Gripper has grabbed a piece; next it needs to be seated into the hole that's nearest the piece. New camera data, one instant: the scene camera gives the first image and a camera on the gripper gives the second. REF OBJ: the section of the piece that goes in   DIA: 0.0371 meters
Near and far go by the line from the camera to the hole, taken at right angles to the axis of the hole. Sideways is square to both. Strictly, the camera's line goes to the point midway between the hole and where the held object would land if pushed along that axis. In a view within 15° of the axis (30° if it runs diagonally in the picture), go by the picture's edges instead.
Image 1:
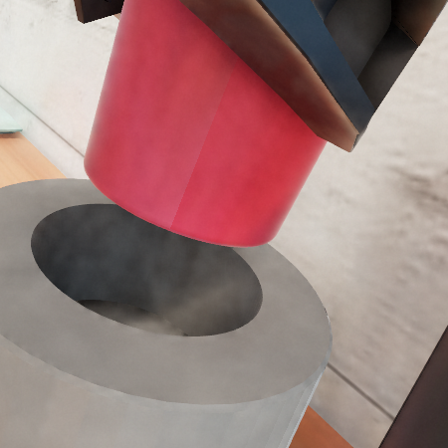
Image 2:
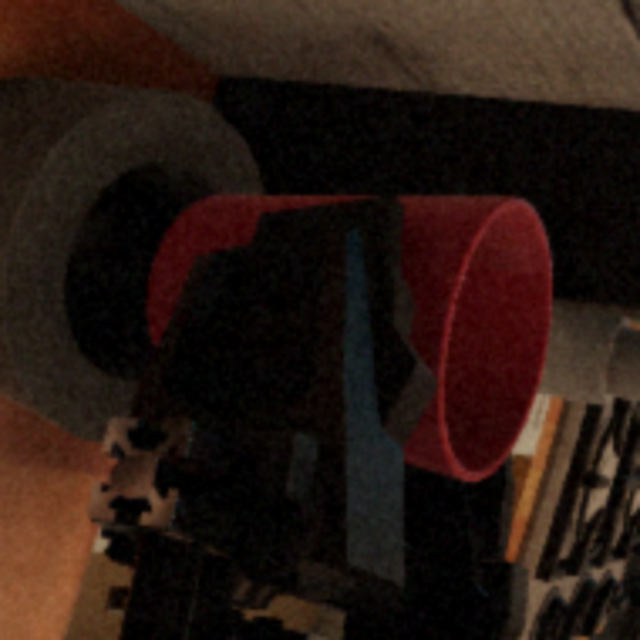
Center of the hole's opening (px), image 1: [151, 257]
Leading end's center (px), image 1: [180, 197]
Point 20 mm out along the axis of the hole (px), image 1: [185, 153]
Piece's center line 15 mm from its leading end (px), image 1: [212, 114]
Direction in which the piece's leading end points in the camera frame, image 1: [-0.36, 0.91, 0.22]
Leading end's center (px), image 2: [211, 289]
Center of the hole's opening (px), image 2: [154, 272]
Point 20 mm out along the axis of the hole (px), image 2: [235, 297]
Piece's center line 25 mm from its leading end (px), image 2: [330, 312]
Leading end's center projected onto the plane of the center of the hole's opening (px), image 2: [161, 274]
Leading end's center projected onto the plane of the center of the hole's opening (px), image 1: [158, 263]
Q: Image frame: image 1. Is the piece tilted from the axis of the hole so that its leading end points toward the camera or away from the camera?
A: Toward
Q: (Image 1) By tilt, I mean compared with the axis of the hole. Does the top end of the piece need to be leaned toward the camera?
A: Yes
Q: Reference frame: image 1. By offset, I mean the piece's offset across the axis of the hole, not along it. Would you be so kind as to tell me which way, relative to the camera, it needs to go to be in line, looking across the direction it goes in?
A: Away from the camera
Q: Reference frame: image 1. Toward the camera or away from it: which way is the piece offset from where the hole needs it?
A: Toward
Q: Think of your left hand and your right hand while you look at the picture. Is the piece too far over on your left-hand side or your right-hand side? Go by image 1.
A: It's too far over on the right-hand side.
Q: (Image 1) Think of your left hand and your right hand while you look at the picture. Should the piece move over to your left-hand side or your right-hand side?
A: It should move over to the left-hand side.
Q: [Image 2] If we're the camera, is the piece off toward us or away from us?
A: away from us
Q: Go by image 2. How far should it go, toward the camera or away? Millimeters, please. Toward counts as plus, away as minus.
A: +1.9 mm
